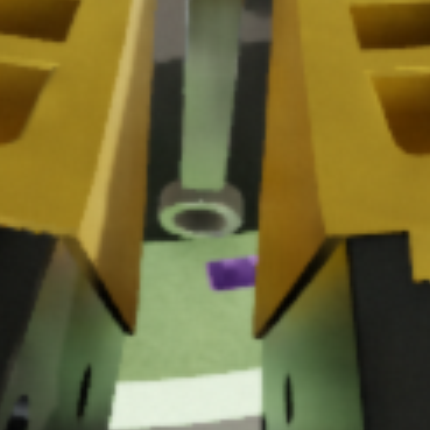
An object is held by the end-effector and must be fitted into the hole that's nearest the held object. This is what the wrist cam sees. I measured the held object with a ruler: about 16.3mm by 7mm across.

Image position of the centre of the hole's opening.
[251, 271]

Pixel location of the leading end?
[199, 227]

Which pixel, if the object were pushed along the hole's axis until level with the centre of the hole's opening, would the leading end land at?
[197, 249]

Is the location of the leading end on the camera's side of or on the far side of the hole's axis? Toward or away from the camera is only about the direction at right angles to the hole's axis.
far side

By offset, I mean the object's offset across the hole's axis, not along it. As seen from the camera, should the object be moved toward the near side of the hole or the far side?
near

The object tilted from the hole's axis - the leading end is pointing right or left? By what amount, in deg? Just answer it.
right, 1°

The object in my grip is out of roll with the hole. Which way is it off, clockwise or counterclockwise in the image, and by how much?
Clockwise, by 12°.

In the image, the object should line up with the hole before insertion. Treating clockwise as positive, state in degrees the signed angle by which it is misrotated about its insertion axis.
+12°

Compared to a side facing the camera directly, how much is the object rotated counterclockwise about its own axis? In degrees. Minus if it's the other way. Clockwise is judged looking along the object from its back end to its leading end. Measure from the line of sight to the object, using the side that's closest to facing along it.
0

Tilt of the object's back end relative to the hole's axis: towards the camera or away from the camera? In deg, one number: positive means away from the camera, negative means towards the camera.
0
